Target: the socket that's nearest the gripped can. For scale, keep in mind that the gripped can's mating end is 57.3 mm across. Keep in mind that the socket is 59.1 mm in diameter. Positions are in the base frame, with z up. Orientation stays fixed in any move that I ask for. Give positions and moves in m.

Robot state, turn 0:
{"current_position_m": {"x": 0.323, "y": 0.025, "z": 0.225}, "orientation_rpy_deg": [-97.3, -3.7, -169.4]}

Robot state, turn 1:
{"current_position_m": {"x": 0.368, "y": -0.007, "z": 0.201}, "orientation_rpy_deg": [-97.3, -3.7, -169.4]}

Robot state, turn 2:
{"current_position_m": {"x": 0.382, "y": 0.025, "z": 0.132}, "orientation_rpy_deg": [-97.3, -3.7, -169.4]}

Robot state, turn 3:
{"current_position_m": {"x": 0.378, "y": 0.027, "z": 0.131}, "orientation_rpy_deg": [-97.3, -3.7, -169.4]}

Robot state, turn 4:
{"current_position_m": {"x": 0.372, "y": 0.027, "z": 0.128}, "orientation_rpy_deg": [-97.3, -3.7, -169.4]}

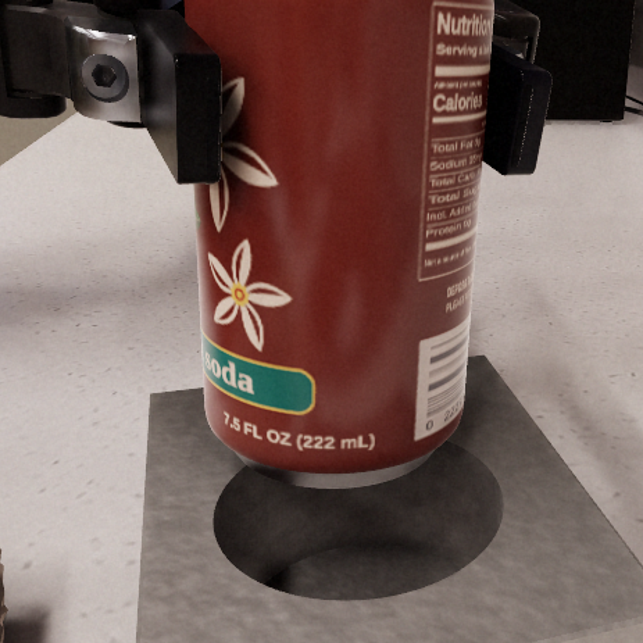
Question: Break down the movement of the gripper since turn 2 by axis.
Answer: {"x": -0.010, "y": 0.002, "z": -0.004}

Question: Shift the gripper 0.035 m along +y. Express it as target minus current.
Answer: {"x": 0.000, "y": 0.035, "z": 0.000}

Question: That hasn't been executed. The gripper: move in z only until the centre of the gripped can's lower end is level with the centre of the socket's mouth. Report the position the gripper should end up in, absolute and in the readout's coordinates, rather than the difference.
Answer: {"x": 0.372, "y": 0.027, "z": 0.126}

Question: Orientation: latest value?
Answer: [-97.3, -3.7, -169.4]
